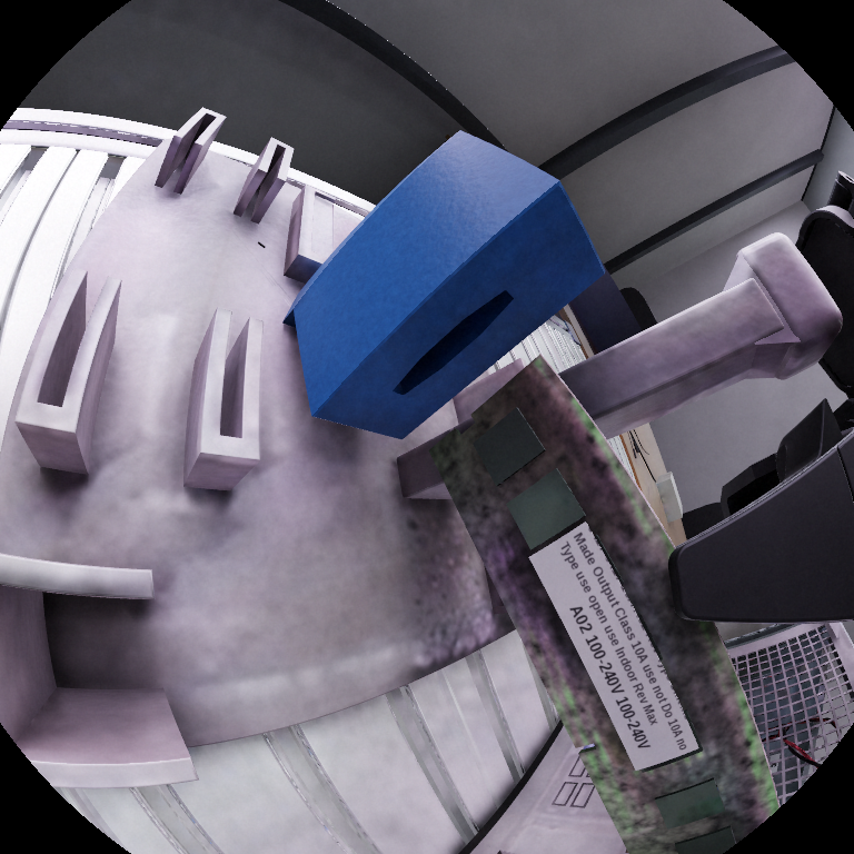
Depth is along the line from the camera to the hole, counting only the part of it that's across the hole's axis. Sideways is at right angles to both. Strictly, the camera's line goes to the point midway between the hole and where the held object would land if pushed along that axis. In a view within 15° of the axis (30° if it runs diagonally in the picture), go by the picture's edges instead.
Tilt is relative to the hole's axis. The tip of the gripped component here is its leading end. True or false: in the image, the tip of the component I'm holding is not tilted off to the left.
False
